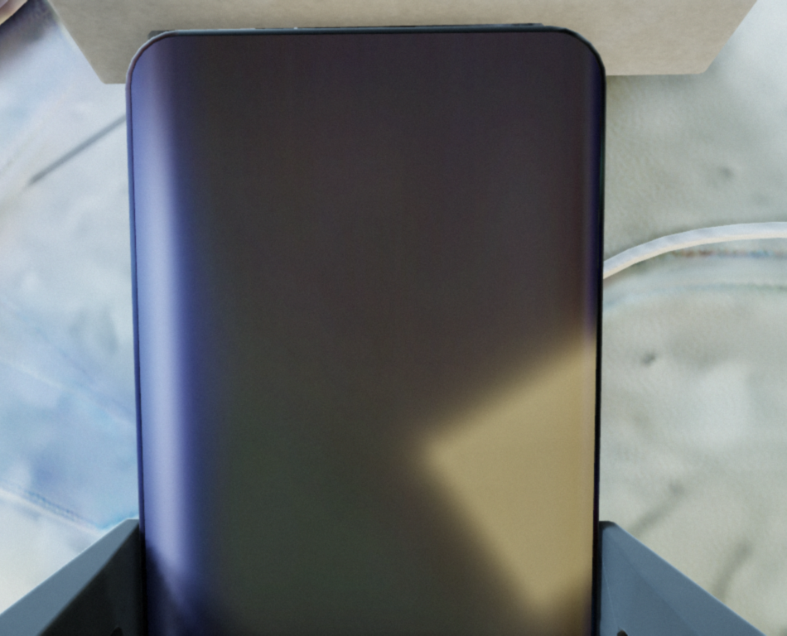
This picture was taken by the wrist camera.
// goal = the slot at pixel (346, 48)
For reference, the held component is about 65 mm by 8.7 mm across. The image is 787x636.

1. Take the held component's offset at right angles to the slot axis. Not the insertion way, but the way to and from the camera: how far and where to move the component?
23.7 mm farther from the camera

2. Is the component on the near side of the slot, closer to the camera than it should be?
Yes

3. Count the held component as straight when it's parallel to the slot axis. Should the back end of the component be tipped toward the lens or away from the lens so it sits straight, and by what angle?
Toward the lens, 19°

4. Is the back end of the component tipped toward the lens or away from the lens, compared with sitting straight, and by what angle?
Away from the lens, 19°

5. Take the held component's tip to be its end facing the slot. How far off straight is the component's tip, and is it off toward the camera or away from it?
19°, toward the camera

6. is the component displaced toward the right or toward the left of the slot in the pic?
toward the right
